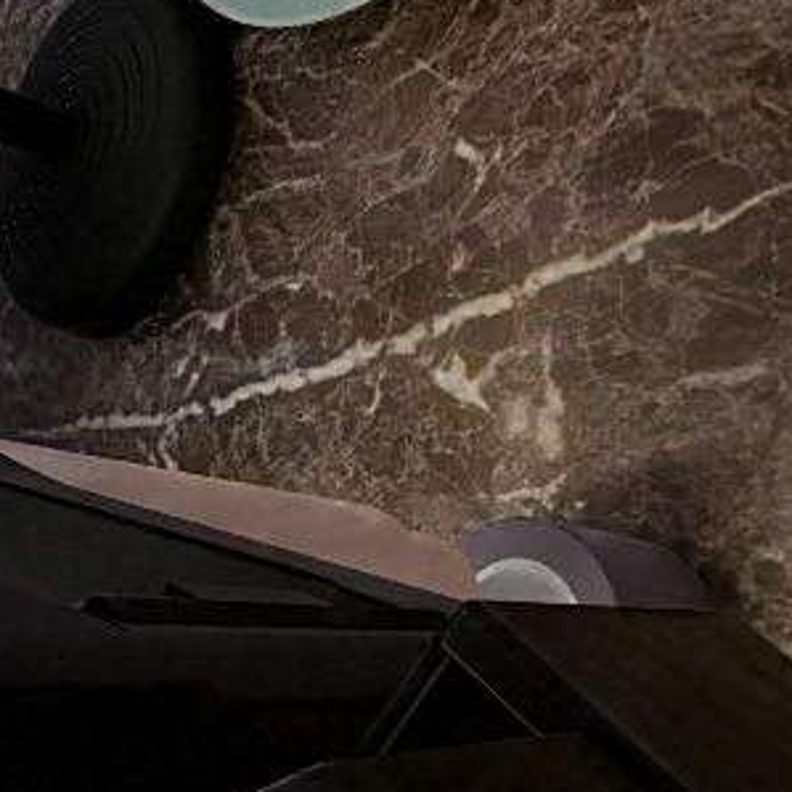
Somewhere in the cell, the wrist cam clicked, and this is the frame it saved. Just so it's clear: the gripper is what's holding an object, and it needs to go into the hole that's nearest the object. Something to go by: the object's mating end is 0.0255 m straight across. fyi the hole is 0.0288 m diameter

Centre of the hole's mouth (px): (511, 646)
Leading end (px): (416, 610)
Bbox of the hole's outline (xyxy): [451, 568, 576, 726]
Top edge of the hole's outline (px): (519, 568)
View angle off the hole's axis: 39.0 deg
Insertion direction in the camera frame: [0.73, 0.14, 0.67]
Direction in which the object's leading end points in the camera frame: [0.57, 0.08, 0.81]
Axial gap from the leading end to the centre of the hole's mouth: 33 mm
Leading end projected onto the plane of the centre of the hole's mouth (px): (540, 626)
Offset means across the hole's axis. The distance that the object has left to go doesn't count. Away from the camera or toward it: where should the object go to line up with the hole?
Away from it
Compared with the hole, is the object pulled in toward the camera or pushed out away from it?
Pulled in
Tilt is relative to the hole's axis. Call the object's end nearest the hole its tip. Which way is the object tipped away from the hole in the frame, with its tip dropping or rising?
rising
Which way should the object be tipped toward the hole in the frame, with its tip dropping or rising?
dropping
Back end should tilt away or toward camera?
away
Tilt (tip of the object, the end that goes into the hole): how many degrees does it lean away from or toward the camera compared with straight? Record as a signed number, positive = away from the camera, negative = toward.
12.6°
